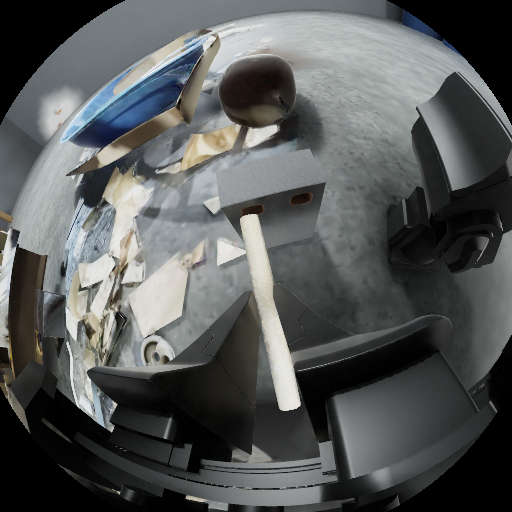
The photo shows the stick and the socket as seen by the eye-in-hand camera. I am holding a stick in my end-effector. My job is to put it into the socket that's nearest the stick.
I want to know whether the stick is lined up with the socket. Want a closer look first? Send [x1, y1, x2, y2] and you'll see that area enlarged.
[170, 190, 280, 300]
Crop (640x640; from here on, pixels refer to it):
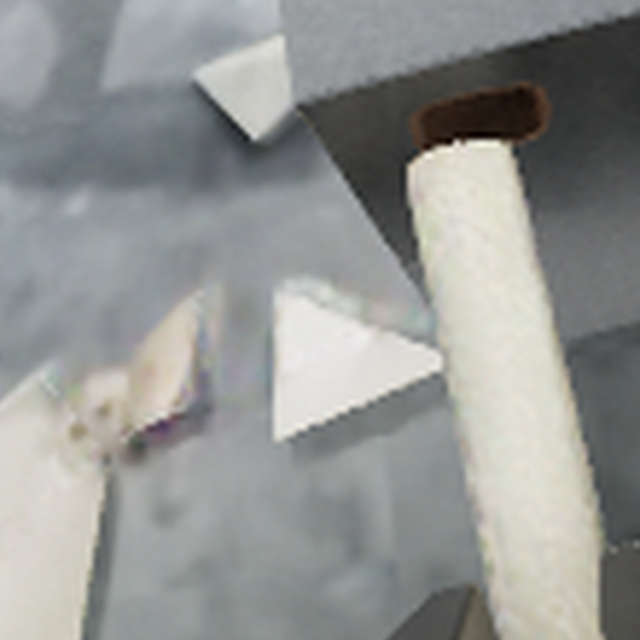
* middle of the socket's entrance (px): [481, 122]
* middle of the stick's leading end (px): [458, 159]
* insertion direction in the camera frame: [-0.20, -0.93, 0.31]
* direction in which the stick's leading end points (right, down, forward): [-0.20, -0.92, 0.33]
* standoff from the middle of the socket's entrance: 6.3 mm
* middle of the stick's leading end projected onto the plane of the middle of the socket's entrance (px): [447, 109]
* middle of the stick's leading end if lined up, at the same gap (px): [492, 171]
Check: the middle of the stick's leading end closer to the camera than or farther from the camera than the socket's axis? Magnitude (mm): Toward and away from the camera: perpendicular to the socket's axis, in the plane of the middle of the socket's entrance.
4.1 mm closer
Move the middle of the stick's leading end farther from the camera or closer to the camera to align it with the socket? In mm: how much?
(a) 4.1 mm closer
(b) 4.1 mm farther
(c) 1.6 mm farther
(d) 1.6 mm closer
b
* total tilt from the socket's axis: 1°
